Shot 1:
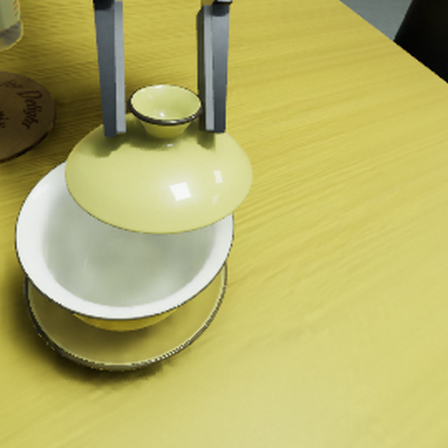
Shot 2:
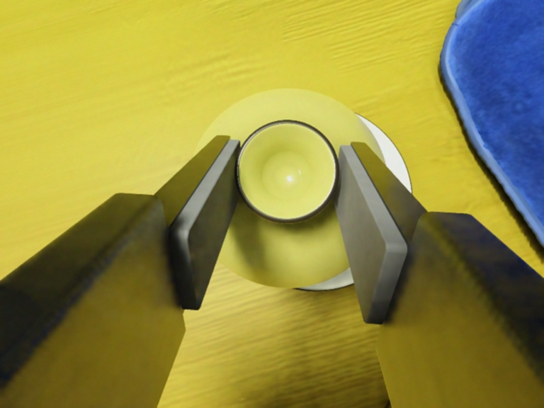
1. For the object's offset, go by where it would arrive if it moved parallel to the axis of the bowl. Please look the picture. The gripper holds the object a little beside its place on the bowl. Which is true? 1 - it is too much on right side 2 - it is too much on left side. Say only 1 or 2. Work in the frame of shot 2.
2

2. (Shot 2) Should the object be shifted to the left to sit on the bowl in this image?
No

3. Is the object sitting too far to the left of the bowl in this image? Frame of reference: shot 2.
Yes

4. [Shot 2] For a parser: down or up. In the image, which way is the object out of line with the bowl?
down

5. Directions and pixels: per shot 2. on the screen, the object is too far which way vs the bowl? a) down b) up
a

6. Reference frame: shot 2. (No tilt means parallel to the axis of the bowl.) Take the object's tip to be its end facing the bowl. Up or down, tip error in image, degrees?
Up 9°

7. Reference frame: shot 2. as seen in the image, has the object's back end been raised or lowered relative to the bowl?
it's been lowered.
